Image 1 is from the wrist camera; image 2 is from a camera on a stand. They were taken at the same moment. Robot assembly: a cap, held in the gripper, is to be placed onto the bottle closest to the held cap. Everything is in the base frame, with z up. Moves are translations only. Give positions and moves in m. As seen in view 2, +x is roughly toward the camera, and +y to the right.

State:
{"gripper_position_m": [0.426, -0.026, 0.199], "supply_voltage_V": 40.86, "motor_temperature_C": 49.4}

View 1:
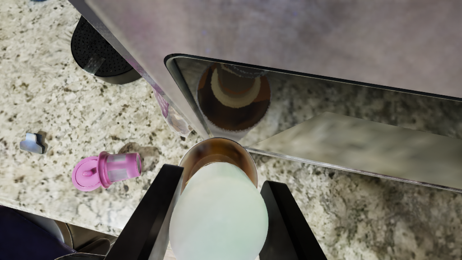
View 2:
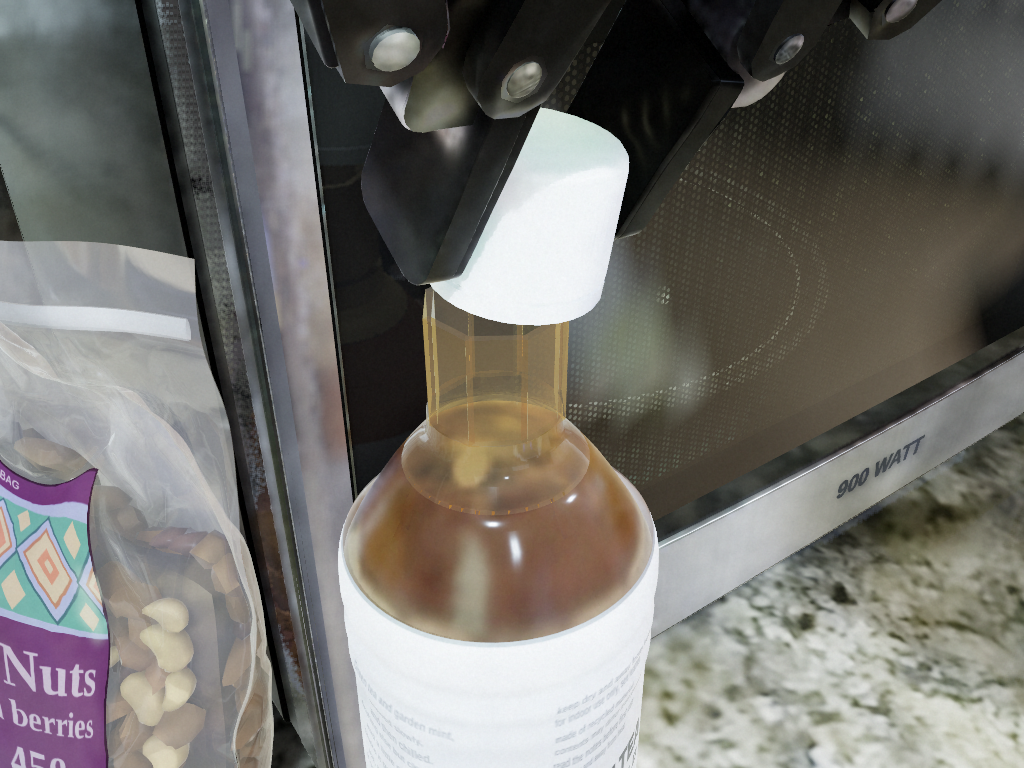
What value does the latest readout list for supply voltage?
40.86 V
